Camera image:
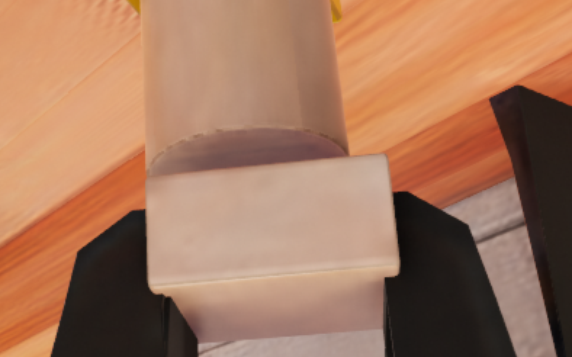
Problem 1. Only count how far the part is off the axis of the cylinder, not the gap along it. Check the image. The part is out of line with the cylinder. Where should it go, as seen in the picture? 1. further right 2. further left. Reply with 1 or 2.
2
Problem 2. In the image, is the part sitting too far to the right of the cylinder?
Yes
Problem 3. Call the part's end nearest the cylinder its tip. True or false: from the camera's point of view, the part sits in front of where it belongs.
True
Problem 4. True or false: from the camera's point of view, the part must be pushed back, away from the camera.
True
